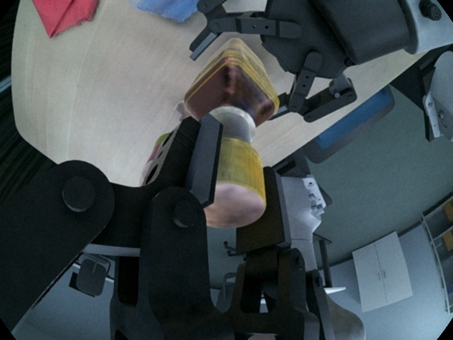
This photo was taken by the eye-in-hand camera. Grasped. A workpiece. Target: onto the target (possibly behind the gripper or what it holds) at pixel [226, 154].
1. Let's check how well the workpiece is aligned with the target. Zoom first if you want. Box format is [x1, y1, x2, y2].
[130, 90, 300, 260]
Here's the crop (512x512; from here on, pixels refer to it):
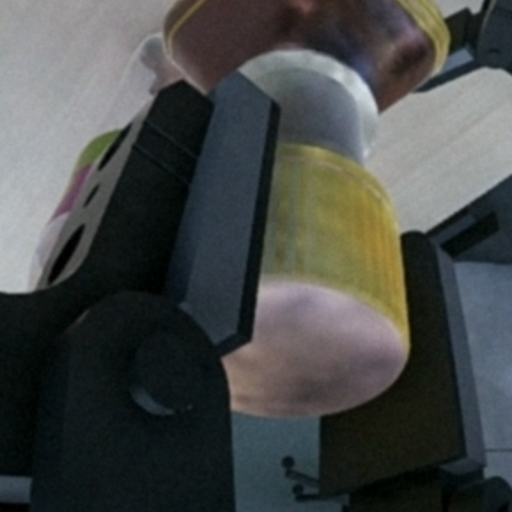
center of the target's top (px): (290, 196)
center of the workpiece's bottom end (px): (287, 232)
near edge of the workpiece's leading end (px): (294, 142)
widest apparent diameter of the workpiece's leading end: 219 px
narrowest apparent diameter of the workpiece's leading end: 157 px
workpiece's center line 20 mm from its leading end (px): (279, 348)
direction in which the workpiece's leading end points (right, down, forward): [0.04, -0.72, 0.70]
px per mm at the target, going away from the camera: 4.5
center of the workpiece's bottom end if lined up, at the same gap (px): (285, 251)
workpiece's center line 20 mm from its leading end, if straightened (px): (276, 348)
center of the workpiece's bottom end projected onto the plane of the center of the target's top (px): (291, 177)

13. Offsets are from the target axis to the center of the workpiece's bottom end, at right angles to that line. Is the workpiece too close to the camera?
Yes.
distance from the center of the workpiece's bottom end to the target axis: 4.0 mm
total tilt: 1.0 degrees
